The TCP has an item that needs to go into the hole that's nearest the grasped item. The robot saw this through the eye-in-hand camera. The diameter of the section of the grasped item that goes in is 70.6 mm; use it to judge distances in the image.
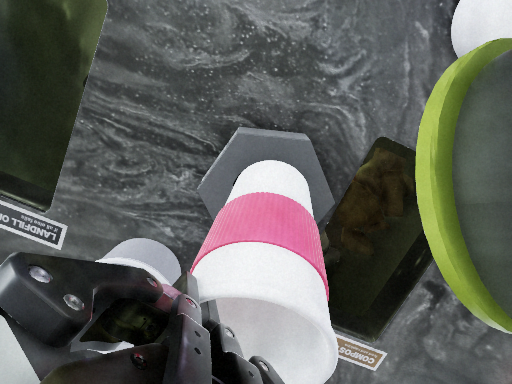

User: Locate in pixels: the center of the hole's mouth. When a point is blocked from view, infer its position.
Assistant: [266, 196]
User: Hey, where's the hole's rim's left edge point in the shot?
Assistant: [231, 200]
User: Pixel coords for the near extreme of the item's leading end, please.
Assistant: [266, 159]
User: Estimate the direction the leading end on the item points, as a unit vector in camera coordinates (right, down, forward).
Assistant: [0.11, -0.52, 0.85]
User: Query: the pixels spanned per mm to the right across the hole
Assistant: 1.0
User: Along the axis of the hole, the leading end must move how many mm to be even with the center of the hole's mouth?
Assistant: Unclear from this far: probably 21 to 56 mm. A closer look would help.
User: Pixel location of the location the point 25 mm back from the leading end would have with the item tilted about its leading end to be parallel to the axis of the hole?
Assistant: [273, 202]
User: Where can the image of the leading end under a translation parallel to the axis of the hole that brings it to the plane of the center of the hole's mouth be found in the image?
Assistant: [270, 183]
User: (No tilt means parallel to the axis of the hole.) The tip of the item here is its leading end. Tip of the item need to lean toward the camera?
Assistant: No
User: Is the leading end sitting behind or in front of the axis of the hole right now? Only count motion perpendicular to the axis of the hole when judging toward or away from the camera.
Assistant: In front
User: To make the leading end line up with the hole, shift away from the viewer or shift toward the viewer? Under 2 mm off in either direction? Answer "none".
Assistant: Away
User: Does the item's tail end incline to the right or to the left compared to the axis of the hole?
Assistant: Left
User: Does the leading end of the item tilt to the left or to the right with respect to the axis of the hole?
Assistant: Right
